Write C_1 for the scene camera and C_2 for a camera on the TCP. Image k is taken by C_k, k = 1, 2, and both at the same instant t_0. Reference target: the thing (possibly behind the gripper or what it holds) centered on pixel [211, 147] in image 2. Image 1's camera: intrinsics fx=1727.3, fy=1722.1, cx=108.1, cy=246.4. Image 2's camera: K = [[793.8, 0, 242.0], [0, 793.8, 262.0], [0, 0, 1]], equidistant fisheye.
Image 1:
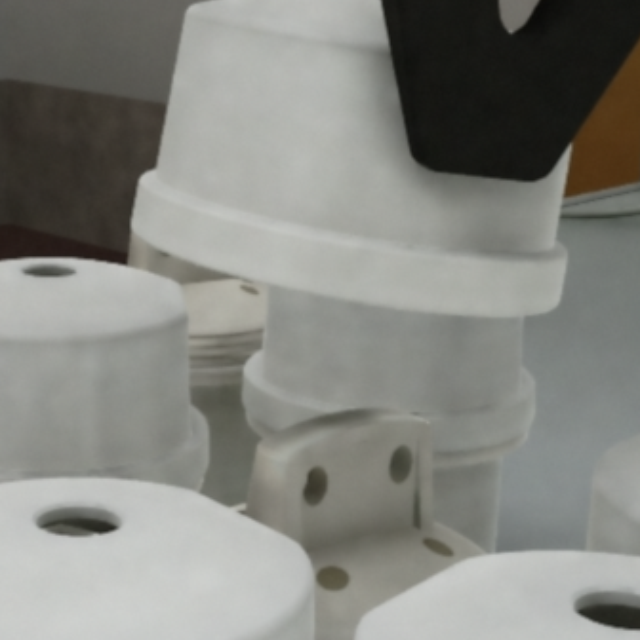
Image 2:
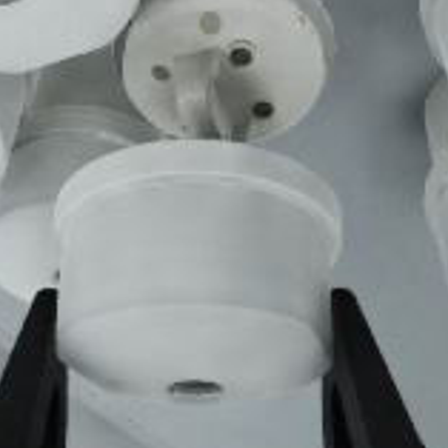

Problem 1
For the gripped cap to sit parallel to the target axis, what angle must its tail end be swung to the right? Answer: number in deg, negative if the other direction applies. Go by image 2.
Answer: -0.6
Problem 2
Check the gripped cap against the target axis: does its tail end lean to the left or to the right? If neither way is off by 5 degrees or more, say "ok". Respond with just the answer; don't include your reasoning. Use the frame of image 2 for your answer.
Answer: ok
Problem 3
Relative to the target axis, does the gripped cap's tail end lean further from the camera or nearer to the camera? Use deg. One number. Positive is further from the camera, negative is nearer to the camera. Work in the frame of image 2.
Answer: 8.7
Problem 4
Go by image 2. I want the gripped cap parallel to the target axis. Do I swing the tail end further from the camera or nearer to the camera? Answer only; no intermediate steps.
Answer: nearer
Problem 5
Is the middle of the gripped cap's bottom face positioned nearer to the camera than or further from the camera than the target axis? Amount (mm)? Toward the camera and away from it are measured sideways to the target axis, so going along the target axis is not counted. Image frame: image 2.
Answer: nearer, 2.2 mm
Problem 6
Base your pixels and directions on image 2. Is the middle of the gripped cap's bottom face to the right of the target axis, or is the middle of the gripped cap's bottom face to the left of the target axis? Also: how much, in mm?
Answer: left, 2.1 mm
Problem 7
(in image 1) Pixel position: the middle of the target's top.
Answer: (347,418)
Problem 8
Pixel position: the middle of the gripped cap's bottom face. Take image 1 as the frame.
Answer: (341,261)
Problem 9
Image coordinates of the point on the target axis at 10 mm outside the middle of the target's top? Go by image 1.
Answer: (350,339)
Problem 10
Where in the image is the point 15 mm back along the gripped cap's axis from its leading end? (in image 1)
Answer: (364,137)
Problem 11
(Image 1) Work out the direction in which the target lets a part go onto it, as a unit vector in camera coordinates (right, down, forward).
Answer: [-0.01, 0.98, 0.22]
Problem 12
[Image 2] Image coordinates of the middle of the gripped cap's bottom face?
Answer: (197,220)
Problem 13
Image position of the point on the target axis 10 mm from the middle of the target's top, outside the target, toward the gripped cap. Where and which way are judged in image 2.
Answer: (210,186)
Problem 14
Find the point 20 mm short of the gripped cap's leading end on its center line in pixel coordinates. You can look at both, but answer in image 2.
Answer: (196,325)
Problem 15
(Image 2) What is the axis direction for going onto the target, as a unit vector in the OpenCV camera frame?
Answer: [-0.01, -0.81, 0.58]
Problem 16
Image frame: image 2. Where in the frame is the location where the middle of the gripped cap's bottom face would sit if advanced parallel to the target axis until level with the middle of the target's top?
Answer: (200,139)
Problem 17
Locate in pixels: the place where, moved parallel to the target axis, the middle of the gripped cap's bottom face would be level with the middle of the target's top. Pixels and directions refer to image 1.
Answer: (335,424)
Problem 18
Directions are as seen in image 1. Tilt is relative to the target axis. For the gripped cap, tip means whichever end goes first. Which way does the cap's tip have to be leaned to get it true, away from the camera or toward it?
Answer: Away
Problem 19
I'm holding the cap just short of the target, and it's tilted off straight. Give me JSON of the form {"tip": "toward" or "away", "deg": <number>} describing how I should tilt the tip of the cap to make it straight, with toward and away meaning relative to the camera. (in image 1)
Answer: {"tip": "away", "deg": 3.7}
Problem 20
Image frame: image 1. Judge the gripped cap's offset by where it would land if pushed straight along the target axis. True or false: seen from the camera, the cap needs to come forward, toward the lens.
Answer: False
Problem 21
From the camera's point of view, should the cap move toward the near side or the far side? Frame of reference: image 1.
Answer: Toward the far side.
